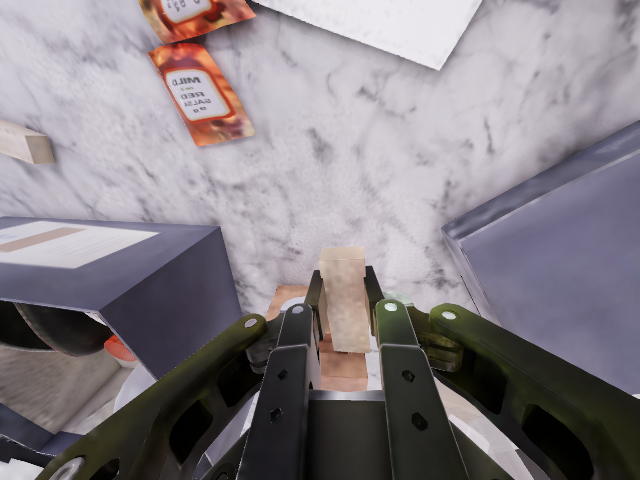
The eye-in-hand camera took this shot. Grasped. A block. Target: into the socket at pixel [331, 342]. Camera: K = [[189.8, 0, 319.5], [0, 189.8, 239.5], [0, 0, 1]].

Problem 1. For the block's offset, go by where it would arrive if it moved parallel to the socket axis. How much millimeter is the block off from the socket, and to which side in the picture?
16.0 mm to the right
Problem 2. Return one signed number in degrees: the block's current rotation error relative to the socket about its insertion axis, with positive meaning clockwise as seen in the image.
5
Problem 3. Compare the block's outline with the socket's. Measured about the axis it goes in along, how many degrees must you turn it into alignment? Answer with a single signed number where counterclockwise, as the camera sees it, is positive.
+5 degrees
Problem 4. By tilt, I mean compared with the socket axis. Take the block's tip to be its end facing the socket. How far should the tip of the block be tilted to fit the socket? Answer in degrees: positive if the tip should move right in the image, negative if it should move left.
-7°
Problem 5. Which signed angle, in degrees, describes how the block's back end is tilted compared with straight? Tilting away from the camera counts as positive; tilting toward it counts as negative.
+2°
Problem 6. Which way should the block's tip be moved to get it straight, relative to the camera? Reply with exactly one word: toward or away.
away
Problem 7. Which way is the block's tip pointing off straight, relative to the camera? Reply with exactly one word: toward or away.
toward
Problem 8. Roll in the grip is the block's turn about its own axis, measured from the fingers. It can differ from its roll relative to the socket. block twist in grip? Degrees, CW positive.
+5°
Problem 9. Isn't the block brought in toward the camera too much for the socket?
Yes
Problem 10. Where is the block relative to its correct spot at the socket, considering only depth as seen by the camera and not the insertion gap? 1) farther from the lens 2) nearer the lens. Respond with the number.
2
